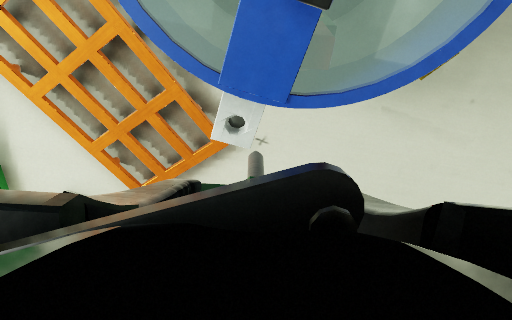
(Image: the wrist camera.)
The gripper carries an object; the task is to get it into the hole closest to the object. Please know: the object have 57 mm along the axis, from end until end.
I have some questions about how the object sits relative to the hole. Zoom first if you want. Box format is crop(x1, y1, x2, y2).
crop(180, 90, 300, 210)
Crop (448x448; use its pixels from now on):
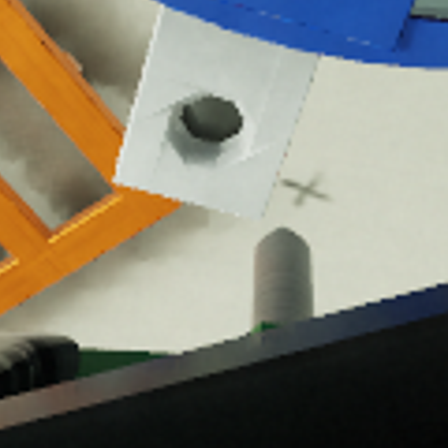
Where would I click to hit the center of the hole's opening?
(211, 130)
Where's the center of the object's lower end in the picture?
(282, 234)
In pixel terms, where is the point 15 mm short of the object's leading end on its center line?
(283, 305)
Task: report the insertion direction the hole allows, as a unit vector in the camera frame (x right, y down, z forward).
[0.00, -0.55, 0.83]
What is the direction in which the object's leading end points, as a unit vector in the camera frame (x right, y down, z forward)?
[0.00, -0.48, 0.88]
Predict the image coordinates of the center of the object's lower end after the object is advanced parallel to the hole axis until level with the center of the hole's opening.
(282, 174)
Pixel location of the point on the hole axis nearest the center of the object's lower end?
(206, 188)
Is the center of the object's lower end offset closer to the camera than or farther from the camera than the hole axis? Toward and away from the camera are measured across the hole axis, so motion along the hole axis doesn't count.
Farther
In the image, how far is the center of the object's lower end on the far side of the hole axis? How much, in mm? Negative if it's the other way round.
5
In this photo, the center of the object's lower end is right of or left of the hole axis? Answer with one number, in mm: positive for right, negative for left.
8
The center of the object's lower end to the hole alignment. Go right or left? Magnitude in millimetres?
Left, 8 mm
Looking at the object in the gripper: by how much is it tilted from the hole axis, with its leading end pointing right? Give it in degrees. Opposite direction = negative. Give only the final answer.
0
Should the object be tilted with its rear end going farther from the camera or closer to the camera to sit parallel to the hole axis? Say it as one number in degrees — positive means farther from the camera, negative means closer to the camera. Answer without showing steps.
5
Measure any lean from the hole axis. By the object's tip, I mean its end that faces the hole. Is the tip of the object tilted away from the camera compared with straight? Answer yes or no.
yes
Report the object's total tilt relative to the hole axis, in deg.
5°
